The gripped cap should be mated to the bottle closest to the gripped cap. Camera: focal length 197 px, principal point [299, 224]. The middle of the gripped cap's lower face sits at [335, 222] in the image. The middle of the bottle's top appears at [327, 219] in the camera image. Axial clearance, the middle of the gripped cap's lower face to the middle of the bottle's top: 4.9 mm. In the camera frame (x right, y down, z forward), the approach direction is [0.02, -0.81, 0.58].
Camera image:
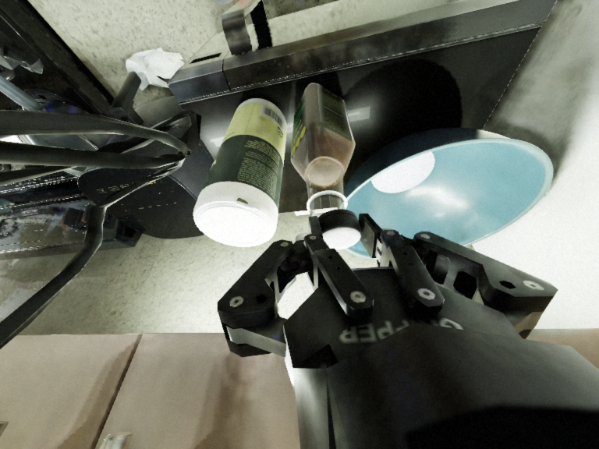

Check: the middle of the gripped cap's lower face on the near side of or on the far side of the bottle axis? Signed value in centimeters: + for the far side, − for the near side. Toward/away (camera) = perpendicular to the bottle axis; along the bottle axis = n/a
-0.02
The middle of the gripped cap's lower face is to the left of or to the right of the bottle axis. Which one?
right
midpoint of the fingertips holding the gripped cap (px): [336, 224]
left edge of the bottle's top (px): [310, 221]
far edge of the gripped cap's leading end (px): [336, 234]
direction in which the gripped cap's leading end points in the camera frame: [-0.05, -0.79, 0.61]
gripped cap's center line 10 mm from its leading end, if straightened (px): [336, 232]
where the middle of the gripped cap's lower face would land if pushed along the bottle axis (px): [335, 218]
